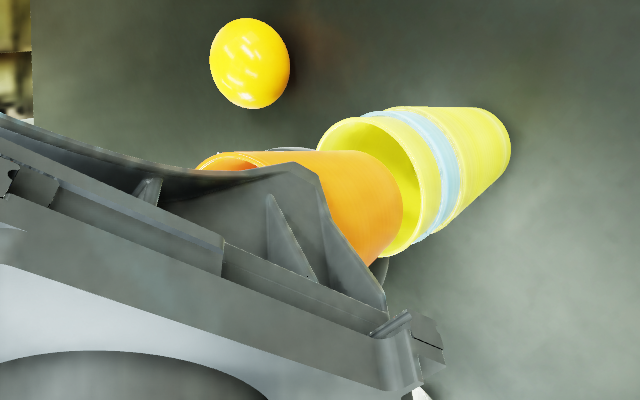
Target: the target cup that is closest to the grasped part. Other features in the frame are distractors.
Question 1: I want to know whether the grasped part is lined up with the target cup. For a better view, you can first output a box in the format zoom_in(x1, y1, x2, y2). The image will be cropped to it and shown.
zoom_in(230, 30, 470, 270)
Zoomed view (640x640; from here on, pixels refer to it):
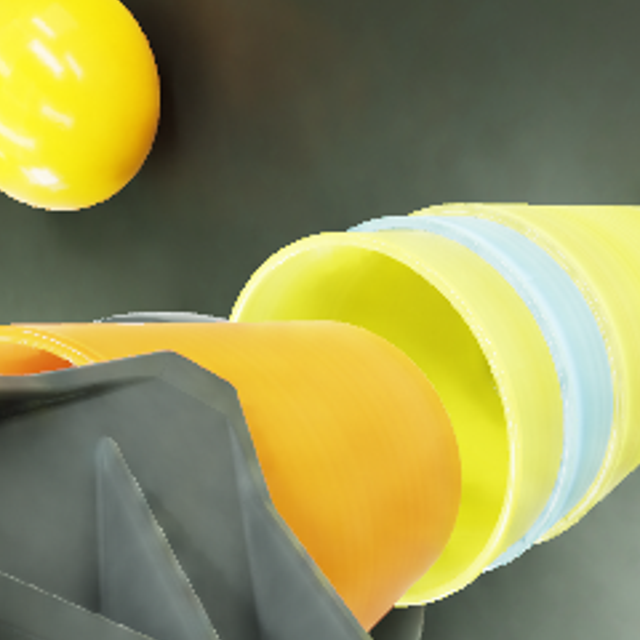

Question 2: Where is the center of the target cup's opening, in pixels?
(355, 425)

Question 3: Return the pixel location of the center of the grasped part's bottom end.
(340, 459)

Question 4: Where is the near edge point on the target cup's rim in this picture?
(492, 370)

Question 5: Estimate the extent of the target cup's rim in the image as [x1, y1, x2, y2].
[228, 246, 507, 595]

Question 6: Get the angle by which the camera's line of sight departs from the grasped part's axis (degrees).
37

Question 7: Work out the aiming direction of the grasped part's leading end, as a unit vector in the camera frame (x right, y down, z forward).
[0.61, -0.23, 0.76]

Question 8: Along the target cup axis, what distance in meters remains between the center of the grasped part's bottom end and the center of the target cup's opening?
0.012 m

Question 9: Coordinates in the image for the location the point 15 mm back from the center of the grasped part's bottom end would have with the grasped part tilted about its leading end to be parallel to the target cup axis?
(288, 480)

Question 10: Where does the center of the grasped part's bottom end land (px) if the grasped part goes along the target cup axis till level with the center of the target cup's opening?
(379, 443)

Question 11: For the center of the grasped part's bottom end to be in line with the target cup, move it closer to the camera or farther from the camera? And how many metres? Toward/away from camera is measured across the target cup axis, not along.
0.004 m farther

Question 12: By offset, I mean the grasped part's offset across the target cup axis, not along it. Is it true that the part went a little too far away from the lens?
No

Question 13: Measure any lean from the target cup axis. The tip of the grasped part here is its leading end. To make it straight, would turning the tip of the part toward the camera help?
Yes

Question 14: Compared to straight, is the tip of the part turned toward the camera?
No
